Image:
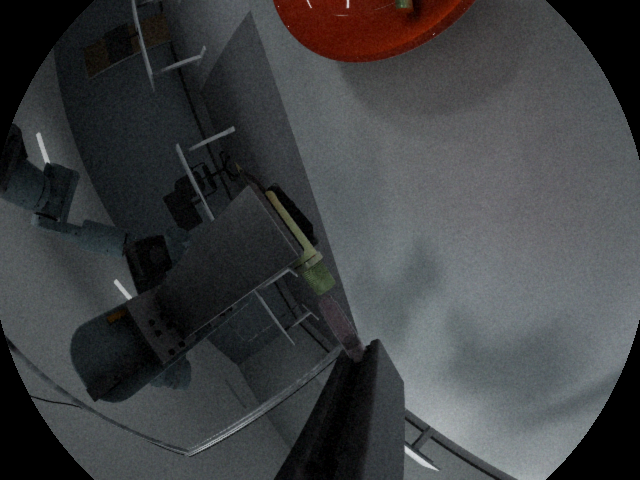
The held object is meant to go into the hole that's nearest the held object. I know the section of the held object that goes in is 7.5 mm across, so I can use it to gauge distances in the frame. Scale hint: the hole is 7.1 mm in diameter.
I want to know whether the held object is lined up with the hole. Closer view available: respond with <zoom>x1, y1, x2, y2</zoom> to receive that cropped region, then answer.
<zoom>280, 260, 390, 370</zoom>
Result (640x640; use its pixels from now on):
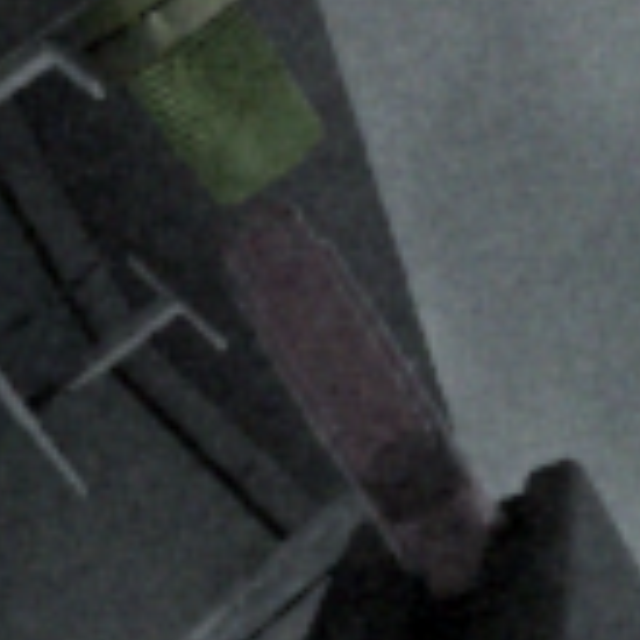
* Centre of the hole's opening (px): (272, 166)
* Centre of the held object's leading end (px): (255, 226)
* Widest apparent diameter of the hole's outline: 114 px
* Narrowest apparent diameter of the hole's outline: 23 px
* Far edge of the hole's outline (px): (265, 157)
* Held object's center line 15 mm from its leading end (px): (367, 406)
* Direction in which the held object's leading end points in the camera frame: [-0.50, -0.86, -0.05]
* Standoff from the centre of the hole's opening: 2.6 mm
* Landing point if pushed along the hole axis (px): (231, 194)
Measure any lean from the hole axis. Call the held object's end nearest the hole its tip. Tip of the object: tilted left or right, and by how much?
Right by 4.9°
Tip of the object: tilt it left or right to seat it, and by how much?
Left by 4.9°
